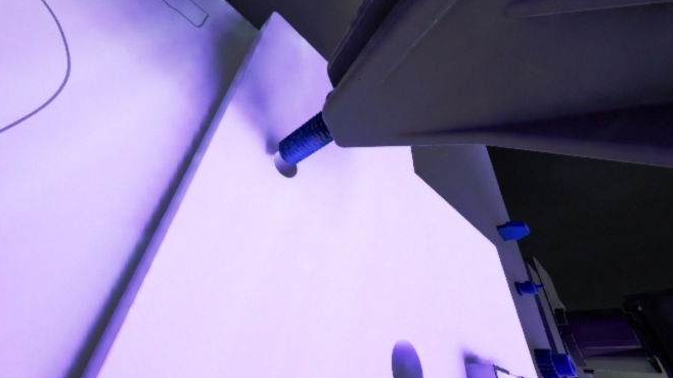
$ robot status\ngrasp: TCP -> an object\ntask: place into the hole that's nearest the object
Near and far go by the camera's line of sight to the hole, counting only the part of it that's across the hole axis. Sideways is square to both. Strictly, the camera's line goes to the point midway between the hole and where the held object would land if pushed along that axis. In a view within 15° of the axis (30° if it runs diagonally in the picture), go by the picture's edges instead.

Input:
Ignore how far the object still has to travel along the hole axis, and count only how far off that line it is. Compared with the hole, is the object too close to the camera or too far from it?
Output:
Too close
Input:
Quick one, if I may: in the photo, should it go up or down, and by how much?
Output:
Down, 2.3 mm
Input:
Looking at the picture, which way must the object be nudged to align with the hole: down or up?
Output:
Down
